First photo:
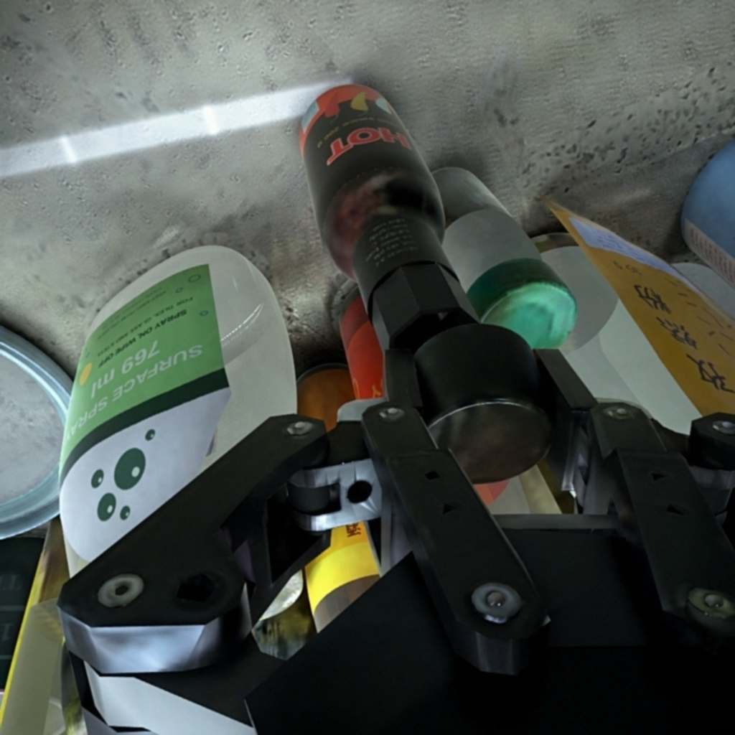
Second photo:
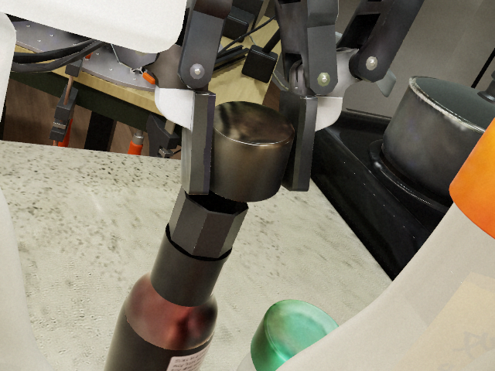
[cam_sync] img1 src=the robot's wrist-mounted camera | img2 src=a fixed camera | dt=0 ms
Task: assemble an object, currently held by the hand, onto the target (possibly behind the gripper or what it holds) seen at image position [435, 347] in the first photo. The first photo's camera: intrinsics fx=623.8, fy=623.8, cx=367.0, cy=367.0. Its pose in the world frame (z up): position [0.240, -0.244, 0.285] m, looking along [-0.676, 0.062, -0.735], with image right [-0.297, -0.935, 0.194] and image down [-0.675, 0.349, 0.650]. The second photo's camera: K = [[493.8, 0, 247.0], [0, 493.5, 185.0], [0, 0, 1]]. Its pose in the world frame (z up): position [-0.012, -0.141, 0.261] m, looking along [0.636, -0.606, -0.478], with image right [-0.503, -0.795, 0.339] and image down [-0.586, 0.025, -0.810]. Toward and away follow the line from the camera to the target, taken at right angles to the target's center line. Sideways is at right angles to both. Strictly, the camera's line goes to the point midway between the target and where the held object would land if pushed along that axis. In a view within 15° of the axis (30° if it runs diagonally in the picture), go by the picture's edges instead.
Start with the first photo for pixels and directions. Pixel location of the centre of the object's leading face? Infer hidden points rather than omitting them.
(470, 371)
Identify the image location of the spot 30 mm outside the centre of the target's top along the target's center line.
(468, 424)
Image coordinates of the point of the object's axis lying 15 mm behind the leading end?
(478, 413)
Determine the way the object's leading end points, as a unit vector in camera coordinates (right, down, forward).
[-0.03, -0.70, 0.72]
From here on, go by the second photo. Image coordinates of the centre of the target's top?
(215, 194)
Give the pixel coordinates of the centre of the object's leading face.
(239, 176)
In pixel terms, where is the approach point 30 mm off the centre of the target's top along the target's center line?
(239, 131)
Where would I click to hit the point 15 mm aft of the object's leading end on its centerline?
(246, 144)
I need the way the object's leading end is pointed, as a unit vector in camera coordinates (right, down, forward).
[-0.19, 0.80, 0.57]
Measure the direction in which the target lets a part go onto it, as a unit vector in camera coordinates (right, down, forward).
[-0.34, 0.81, 0.48]
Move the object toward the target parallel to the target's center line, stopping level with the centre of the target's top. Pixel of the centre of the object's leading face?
(230, 197)
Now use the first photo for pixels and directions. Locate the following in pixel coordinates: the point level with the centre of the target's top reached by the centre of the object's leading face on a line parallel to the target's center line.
(458, 345)
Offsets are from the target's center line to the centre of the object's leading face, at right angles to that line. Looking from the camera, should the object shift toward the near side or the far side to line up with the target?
Near side
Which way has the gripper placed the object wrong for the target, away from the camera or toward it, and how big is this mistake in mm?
Away from the camera, 3.0 mm.
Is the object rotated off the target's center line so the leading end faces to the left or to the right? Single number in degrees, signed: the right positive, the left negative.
10.0
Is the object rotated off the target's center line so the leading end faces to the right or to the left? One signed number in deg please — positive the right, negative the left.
10.0
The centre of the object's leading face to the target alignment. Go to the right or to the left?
Left
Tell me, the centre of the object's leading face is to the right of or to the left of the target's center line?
Right
